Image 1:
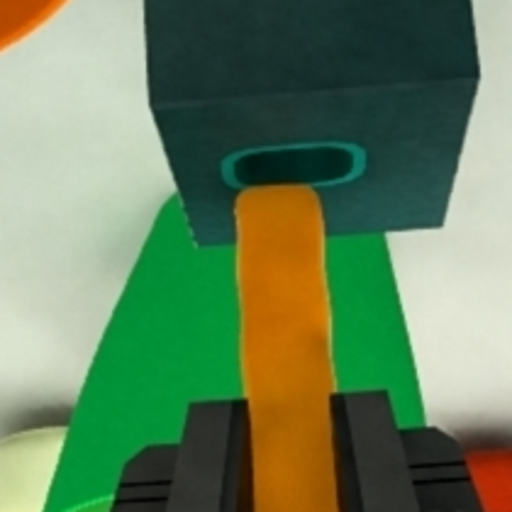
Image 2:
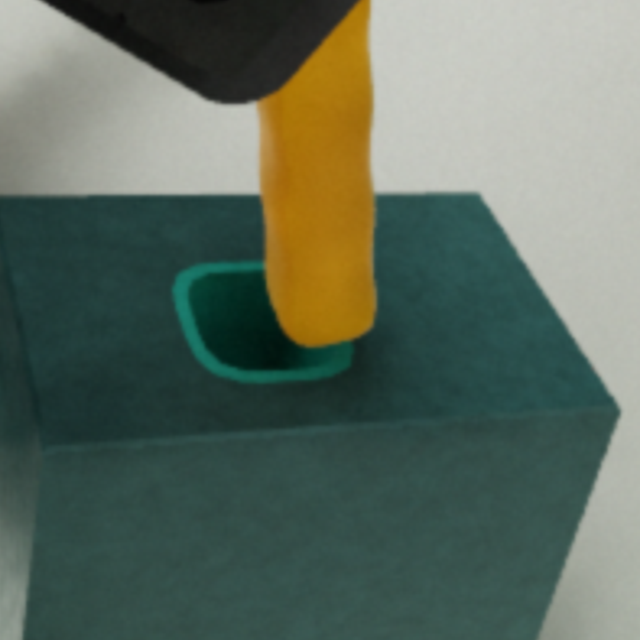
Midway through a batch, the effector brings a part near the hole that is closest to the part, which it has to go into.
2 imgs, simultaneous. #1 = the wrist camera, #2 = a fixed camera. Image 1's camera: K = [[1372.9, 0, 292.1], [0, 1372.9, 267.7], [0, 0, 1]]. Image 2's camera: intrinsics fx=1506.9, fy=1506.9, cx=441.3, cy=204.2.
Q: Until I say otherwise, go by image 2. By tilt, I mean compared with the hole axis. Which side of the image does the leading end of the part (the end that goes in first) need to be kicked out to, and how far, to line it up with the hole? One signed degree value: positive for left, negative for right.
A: 11°
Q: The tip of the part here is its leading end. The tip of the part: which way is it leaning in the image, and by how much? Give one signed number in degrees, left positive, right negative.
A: -11°
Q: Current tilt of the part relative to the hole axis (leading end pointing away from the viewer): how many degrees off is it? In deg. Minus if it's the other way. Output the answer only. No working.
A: 5
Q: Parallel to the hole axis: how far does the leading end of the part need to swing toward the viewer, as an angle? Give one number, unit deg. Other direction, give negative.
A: 5
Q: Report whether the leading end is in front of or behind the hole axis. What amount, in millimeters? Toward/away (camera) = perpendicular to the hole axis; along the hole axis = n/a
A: In front, 0.5 mm
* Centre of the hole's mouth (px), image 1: [293, 167]
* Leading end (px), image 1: [276, 198]
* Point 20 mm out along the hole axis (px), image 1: [305, 316]
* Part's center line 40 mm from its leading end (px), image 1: [294, 485]
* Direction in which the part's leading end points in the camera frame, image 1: [-0.06, -0.88, 0.48]
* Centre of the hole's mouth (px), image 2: [262, 318]
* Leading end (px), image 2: [321, 312]
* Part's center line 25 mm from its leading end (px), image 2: [312, 91]
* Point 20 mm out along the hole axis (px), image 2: [297, 142]
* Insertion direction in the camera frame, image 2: [-0.22, 0.83, 0.51]
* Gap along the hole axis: 2.5 mm
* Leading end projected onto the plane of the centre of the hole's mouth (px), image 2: [317, 332]
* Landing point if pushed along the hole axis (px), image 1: [275, 181]
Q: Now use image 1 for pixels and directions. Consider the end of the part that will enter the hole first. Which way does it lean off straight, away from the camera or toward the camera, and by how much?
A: Away from the camera, 13°
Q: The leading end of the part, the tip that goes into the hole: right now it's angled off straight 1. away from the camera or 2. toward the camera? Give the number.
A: 1
